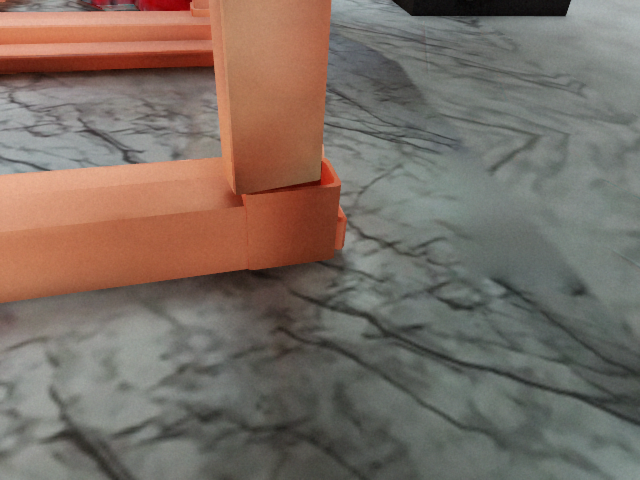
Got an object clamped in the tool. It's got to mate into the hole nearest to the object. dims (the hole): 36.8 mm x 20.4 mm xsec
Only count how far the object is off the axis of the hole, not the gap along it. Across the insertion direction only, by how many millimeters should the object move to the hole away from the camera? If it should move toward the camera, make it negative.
+3.5 mm
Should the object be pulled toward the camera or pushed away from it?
pushed
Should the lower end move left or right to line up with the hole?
Right
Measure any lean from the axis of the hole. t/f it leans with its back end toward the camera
true
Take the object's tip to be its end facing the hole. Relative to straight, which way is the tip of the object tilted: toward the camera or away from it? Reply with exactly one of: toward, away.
away
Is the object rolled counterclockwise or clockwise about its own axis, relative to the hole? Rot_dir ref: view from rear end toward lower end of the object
Counterclockwise
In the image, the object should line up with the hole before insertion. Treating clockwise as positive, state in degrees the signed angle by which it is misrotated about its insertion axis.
-7°
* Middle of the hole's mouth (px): (288, 175)
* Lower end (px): (271, 174)
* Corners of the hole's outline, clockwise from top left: (240, 166), (324, 159), (337, 183), (248, 192)
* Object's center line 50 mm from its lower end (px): (270, 50)
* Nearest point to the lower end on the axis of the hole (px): (288, 170)
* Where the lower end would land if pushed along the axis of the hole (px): (271, 179)
